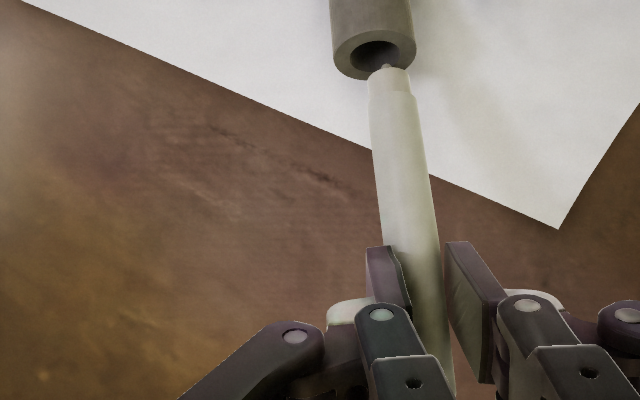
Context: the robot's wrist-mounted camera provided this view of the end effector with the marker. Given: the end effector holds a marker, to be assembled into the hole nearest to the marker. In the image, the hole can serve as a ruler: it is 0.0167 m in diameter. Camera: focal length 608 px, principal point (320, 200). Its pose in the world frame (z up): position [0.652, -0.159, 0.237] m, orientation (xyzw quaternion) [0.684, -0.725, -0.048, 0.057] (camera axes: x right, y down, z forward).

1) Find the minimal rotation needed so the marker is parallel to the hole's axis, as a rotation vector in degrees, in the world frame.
[0, -2, 0]
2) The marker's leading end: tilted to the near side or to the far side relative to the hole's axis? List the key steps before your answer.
Leading end at (386, 64)
50 mm back along its center line: (404, 201)
If it were straight, that would be at (402, 204)
The difference has a component of 2.6 px to the near side
At about 1.29 px/mm, that's 2.6 / 1.29 = 2.0 mm
Its tail end leans asin(2.0 / 50) = 2° that way, so its leading end points to the far side
Answer: far side
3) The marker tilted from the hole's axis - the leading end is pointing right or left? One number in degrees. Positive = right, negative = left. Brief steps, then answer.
Leading end at (386, 64)
50 mm back along its center line: (404, 201)
If it were straight, that would be at (402, 204)
The difference has a component of 2.1 px right
At about 3.43 px/mm, that's 2.1 / 3.43 = 0.6 mm
Its tail end leans asin(0.6 / 50) = 1° that way, so its leading end points left
Answer: -1
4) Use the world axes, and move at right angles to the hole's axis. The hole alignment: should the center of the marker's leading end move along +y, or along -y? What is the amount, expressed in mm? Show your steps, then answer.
Move right ≈ -3.3 mm, along [0.08, -0.99, 0.12]
Move to the far side ≈ -3.1 mm, along [-0.52, -0.14, -0.84]
y: -3.3 × -0.99 + -3.1 × -0.14 = 3.7 mm
Answer: +y, 3.7 mm
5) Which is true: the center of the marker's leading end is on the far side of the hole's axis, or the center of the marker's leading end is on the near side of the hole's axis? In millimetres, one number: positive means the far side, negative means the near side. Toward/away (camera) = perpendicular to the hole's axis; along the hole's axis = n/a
3.1
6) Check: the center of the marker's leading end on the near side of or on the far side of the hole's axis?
far side
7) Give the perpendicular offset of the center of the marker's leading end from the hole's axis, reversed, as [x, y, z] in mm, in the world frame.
[1.4, 3.7, 2.2]
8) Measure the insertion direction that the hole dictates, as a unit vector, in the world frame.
[0.85, 0.00, -0.53]
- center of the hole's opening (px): (375, 56)
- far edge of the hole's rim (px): (376, 71)
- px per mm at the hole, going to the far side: 1.8
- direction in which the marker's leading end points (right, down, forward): [-0.06, -0.90, 0.43]
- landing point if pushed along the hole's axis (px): (385, 61)
